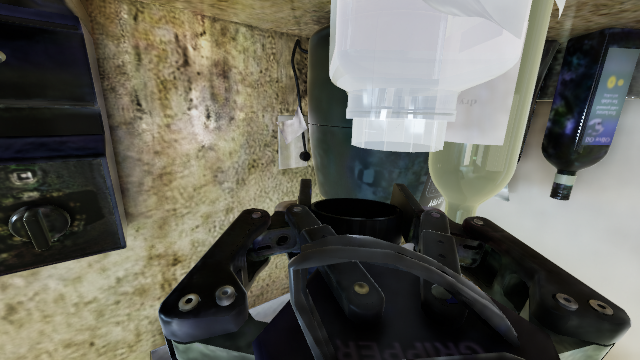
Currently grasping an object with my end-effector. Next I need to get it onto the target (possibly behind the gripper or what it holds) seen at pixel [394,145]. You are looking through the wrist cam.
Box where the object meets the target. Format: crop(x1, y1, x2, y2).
crop(210, 50, 520, 360)
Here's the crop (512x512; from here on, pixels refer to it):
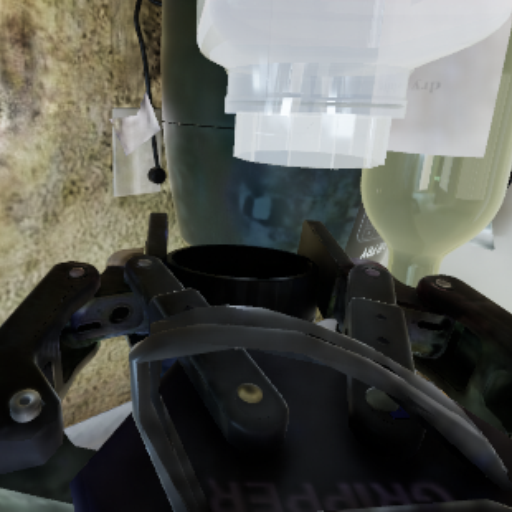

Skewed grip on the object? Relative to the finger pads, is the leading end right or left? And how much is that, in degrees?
0 degrees

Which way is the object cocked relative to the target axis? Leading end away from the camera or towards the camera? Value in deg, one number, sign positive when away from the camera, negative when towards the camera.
7

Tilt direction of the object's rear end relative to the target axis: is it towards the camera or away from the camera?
towards

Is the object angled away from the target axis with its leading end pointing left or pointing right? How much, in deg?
left, 1 degree

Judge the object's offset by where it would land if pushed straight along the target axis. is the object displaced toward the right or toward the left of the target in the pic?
toward the left

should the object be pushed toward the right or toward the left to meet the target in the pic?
toward the right
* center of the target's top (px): [305, 157]
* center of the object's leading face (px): [240, 259]
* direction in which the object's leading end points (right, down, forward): [0.03, -0.99, -0.13]
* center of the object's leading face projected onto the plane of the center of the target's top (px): [247, 156]
